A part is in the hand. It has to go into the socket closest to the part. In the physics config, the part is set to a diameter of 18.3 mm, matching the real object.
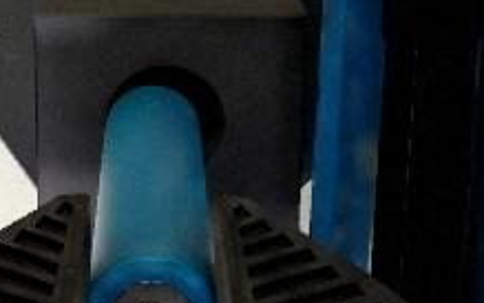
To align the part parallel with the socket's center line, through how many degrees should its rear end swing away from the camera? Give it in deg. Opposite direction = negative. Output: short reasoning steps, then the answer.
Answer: If it were straight, the part would be seen about 23° from end-on
It's seen about 23° from end-on
Its rear end leans 23 - 23 = 0°
Answer: 0
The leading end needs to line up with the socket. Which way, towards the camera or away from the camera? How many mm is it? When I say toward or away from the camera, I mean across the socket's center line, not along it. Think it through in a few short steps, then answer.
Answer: Leading end at (152,128), socket at (164,123)
Gap along the axis ≈ 1.3 mm
Pushed straight in, it lands at (152,125)
Its miss has a component of 2.0 px away from the camera
Scale that way ≈ 4.77 px/mm
Offset = 2.0 / 4.77 = 0.4 mm
Answer: 0.4 mm towards
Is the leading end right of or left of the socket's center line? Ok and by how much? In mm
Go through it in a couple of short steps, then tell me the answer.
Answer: Leading end at (152,128), socket at (164,123)
Gap along the axis ≈ 1.3 mm
Pushed straight in, it lands at (152,125)
Its miss has a component of 12.5 px left
Scale that way ≈ 5.09 px/mm
Offset = 12.5 / 5.09 = 2.5 mm
Answer: 2.5 mm left
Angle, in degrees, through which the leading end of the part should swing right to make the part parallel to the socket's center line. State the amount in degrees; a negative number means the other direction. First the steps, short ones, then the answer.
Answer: Leading end at (152,128)
50 mm back along its center line: (152,258)
If it were straight, that would be at (158,256)
The difference has a component of 6.0 px left
At about 6.57 px/mm, that's 6.0 / 6.57 = 0.9 mm
Its rear end leans asin(0.9 / 50) = 1° that way, so its leading end points right
Answer: -1
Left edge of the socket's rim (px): (104,126)
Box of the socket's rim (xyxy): [104, 65, 225, 179]
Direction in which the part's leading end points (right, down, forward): [0.02, -0.24, 0.97]
